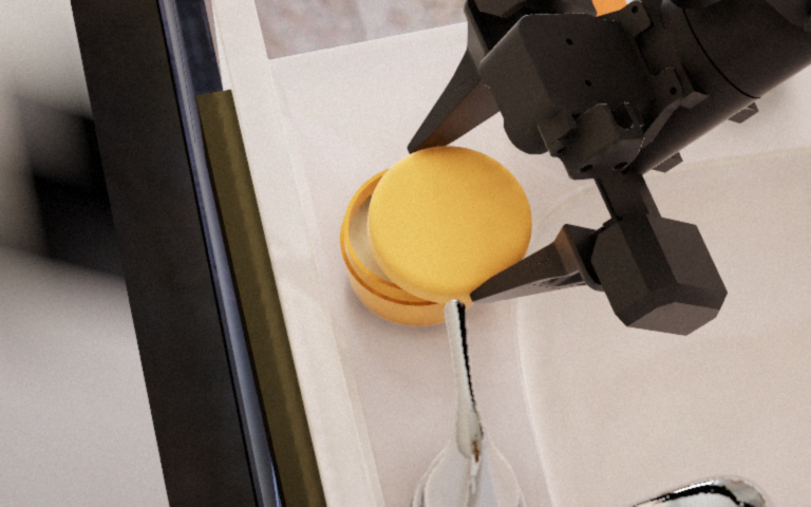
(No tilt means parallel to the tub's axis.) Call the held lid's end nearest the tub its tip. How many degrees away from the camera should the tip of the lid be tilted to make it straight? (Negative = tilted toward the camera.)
-6°

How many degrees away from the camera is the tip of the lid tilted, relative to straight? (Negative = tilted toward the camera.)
6°

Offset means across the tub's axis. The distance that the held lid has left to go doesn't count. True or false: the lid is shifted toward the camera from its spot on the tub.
True

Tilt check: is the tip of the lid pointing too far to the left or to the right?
left

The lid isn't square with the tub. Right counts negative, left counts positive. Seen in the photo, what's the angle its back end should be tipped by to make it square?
5°

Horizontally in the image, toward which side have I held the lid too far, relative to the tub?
The right.
